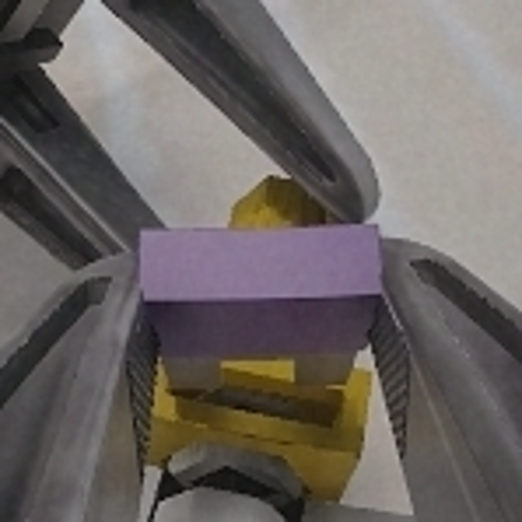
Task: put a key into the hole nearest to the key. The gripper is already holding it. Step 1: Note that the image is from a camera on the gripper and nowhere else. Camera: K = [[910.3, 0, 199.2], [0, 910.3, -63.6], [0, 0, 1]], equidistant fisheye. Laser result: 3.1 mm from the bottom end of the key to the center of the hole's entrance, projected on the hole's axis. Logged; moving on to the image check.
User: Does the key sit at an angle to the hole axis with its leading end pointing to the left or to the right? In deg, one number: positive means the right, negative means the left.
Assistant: 3
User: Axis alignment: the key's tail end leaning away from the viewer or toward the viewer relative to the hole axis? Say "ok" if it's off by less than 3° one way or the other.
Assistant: Toward
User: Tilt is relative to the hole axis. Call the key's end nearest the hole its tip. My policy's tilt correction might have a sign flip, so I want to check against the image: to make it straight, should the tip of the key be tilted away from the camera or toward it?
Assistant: The tip should be tilted toward the camera.
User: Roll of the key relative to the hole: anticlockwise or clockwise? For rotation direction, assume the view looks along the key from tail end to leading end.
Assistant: Anticlockwise
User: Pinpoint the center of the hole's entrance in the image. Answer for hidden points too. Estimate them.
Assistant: (256, 393)
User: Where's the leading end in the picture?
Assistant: (257, 381)
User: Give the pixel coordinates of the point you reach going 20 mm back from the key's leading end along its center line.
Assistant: (258, 336)
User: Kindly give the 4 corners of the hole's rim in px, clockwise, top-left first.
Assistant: (176, 357), (345, 391), (339, 428), (165, 392)
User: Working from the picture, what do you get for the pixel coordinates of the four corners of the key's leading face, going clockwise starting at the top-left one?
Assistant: (176, 373), (338, 369), (340, 387), (176, 391)
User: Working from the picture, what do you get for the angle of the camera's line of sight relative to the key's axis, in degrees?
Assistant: 16°
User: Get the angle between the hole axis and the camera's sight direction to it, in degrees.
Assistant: 31°
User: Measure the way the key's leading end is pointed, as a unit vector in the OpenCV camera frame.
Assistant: [0.05, 0.69, 0.72]
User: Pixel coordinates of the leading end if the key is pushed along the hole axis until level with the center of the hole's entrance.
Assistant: (255, 392)
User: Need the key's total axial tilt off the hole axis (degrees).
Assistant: 17°
